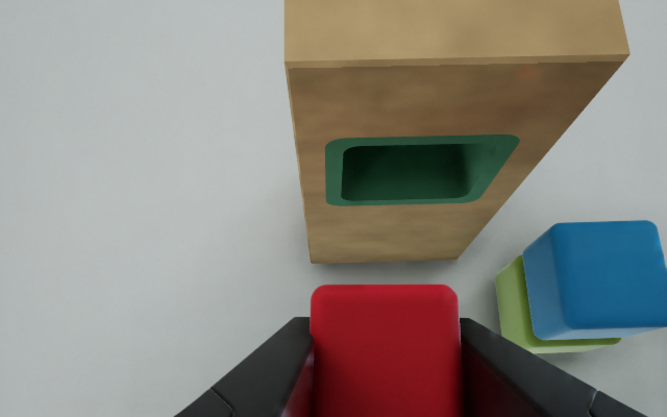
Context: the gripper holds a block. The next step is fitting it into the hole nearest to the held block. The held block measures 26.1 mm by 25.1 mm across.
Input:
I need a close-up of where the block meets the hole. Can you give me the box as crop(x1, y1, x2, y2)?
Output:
crop(160, 0, 550, 390)
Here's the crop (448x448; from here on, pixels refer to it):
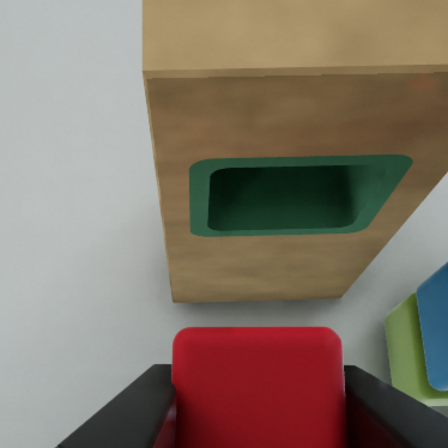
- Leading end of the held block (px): (253, 335)
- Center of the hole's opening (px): (288, 201)
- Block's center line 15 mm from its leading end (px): (254, 430)
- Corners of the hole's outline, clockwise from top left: (210, 168), (391, 164), (350, 227), (207, 231)
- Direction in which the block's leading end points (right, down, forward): [0.00, -0.96, 0.26]
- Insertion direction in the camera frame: [-0.03, -0.95, 0.32]
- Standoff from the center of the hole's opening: 24.6 mm
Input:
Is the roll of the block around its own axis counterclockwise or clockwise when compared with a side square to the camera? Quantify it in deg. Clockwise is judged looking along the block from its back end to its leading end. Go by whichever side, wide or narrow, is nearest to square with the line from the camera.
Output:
Clockwise, 3 deg
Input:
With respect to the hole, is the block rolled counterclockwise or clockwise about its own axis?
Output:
Counterclockwise
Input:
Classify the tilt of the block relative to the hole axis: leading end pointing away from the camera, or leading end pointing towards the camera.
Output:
Towards
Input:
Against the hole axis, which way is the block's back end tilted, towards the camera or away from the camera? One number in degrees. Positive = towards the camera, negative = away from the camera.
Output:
-3
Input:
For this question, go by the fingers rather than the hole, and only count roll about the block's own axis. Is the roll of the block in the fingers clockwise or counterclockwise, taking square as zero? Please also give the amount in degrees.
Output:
Counterclockwise, 2 deg
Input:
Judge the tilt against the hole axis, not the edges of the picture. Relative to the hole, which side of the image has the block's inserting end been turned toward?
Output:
Right
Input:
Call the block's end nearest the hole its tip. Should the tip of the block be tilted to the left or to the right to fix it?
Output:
The tip should be tilted to the left.
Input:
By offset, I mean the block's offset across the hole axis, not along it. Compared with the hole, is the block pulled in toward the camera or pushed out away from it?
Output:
Pulled in
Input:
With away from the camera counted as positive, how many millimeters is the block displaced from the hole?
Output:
-4.0 mm
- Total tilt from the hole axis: 4 deg
